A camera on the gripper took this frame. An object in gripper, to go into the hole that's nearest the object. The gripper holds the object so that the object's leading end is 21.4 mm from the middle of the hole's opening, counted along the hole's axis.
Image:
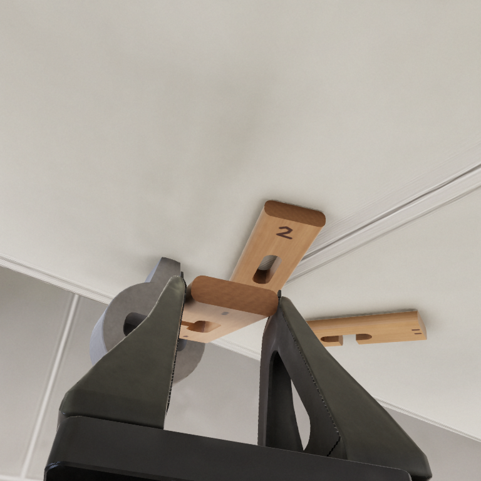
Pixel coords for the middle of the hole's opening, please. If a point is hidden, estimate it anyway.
(156, 331)

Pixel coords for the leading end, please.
(184, 329)

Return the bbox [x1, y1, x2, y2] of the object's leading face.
[154, 316, 213, 342]

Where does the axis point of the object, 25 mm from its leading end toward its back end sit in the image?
(194, 323)

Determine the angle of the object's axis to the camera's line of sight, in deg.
11.6°

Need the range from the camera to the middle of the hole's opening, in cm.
27.4 cm

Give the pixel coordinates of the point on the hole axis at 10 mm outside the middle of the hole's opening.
(162, 325)

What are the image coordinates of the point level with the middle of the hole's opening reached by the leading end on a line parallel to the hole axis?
(169, 343)

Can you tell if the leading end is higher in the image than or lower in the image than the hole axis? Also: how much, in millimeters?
lower, 4.8 mm

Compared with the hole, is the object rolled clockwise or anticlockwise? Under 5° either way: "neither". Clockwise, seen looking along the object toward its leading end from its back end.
neither

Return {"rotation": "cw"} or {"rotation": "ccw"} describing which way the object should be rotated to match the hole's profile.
{"rotation": "cw"}

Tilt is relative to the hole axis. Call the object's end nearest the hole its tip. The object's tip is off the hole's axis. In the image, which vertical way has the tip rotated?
Up

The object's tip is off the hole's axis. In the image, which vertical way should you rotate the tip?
Down
